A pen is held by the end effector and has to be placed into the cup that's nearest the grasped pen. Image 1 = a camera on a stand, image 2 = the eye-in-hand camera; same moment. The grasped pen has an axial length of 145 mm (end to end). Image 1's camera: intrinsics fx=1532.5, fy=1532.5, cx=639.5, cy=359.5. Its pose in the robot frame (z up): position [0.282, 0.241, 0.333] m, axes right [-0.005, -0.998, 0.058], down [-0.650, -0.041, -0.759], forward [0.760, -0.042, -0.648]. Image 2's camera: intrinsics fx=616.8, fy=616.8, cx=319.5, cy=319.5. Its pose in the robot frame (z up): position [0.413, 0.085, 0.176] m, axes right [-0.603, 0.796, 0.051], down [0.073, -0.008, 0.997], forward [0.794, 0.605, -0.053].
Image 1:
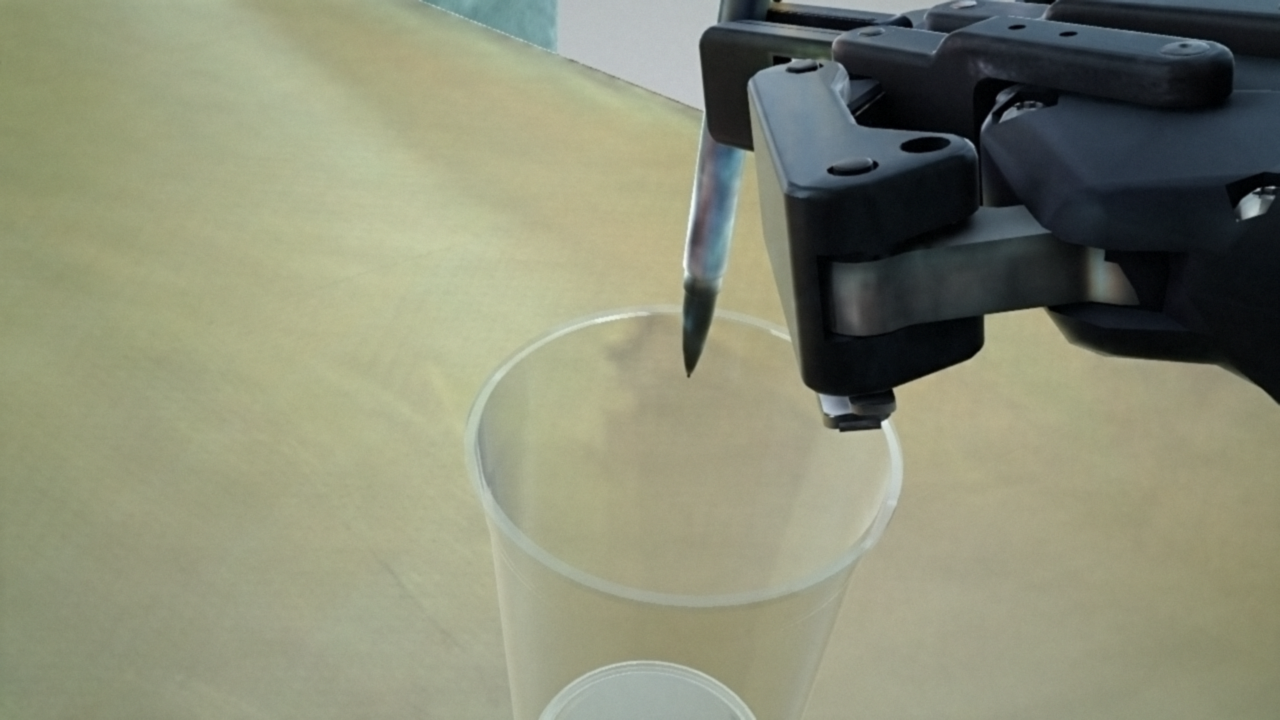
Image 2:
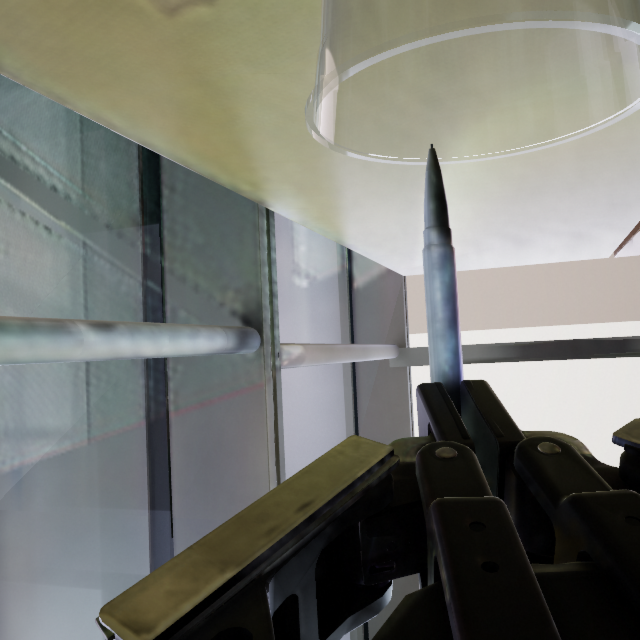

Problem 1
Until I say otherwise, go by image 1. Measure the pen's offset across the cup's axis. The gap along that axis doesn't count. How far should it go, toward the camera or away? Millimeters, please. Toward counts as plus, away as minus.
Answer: +15.3 mm
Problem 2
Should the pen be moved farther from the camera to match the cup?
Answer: No
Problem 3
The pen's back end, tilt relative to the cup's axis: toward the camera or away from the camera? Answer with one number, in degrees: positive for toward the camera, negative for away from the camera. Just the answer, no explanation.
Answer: 1.6
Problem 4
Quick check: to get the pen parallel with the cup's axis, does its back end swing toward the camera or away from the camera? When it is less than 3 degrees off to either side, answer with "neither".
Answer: neither
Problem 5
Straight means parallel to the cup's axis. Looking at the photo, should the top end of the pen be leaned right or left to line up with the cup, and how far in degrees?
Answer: Left, 2.1°
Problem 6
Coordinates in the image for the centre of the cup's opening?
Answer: (684, 439)
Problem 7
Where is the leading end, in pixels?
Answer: (688, 376)
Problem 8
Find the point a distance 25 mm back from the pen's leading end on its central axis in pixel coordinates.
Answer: (702, 286)
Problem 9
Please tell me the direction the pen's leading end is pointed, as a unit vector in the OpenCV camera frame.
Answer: [-0.09, 0.74, 0.67]
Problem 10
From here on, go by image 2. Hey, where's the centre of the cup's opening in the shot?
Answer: (476, 112)
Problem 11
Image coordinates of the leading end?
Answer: (431, 144)
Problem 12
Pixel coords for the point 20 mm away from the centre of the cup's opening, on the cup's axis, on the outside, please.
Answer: (480, 186)
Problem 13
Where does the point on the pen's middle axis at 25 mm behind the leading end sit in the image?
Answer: (437, 230)
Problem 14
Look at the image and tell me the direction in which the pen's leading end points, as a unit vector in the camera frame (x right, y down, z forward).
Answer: [-0.04, -0.99, 0.10]
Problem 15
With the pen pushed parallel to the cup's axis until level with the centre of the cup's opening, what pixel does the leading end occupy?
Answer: (430, 129)
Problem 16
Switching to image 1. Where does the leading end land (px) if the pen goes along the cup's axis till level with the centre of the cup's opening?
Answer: (687, 391)
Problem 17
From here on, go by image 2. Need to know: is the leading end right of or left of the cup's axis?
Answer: Left
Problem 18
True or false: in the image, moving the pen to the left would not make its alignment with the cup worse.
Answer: False
